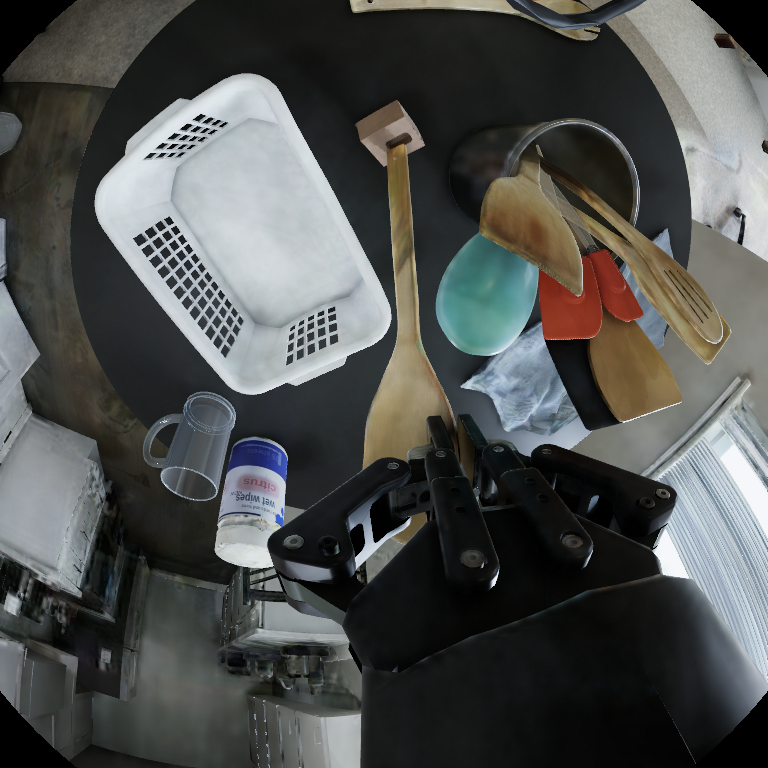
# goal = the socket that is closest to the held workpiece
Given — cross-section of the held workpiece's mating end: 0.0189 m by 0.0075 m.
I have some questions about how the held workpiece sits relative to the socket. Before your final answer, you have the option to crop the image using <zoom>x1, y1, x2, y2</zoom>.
<zoom>350, 100, 450, 200</zoom>
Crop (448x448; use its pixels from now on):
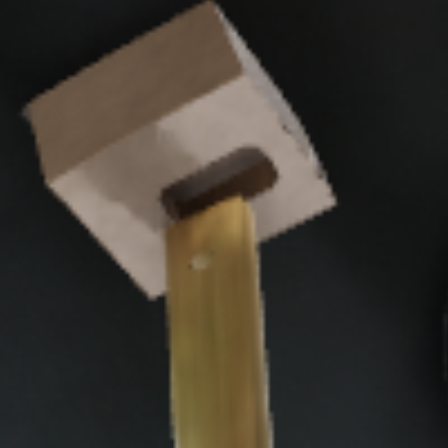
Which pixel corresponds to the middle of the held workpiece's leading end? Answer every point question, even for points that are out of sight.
(207, 219)
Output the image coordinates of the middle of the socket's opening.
(219, 187)
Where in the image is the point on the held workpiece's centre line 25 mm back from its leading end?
(212, 286)
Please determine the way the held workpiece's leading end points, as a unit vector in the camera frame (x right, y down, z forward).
[-0.01, -0.96, 0.29]
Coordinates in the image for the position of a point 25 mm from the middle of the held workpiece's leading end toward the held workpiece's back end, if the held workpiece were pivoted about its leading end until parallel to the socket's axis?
(230, 286)
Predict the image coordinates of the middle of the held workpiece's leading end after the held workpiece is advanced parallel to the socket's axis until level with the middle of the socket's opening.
(206, 214)
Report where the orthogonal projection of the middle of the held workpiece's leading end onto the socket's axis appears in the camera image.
(220, 191)
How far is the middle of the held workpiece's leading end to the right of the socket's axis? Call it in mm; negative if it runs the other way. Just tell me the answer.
-4.3
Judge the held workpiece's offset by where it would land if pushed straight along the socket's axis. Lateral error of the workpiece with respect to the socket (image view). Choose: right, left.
Left
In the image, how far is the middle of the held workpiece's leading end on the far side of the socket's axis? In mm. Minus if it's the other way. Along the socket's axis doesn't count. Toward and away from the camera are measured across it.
5.8
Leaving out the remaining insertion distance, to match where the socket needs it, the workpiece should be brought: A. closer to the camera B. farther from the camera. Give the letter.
A
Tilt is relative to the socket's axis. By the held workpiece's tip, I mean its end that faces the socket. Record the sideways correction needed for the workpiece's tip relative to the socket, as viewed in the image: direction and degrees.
Left, 8°
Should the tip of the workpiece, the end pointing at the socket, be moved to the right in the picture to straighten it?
No
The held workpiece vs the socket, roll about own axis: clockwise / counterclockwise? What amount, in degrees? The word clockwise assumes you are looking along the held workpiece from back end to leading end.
0°
